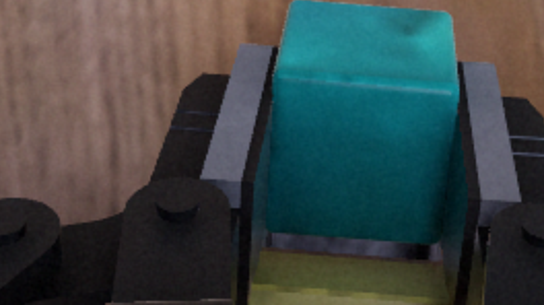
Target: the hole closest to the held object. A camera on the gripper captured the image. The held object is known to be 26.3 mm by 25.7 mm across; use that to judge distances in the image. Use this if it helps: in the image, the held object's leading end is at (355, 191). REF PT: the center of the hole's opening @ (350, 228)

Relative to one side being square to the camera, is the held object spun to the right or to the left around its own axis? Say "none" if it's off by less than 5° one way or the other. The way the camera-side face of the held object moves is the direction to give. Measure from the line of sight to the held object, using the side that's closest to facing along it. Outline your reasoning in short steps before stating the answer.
Across its leading end, its midline runs from (272, 185) to (438, 197)
Square to the camera, that would run from (272, 184) to (438, 198)
So it's rolled about 1° to the right
Answer: none
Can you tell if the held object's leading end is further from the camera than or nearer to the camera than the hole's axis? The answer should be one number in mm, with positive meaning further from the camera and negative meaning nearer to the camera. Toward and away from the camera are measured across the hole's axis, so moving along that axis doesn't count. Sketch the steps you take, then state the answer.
Leading end at (355, 191), hole at (350, 228)
Gap along the axis ≈ 6.6 mm
Pushed straight in, it lands at (351, 233)
Its miss has a component of 4.9 px nearer to the camera
Scale that way ≈ 1.74 px/mm
Offset = 4.9 / 1.74 = 2.8 mm
Answer: -2.8
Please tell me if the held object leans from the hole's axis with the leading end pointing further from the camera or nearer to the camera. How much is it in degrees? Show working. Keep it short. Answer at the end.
If it were straight, the held object would be seen about 77° from end-on
It's seen about 55° from end-on
Its rear end leans 77 - 55 = 22° nearer to the camera, so its leading end points further from the camera
Answer: further, 22°
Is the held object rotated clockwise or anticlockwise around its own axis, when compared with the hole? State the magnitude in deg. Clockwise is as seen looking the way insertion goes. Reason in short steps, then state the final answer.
Across its leading end, its midline runs from (272, 185) to (438, 197)
Matched to the hole, that would run from (272, 184) to (438, 198)
So it's rolled about 0°
Answer: 0°
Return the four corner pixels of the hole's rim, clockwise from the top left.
(270, 200), (432, 213), (443, 261), (253, 246)
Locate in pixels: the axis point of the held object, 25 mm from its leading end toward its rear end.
(368, 49)
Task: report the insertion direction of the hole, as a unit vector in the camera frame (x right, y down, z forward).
[-0.09, 1.00, -0.03]
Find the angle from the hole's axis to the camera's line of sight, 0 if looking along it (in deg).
75°
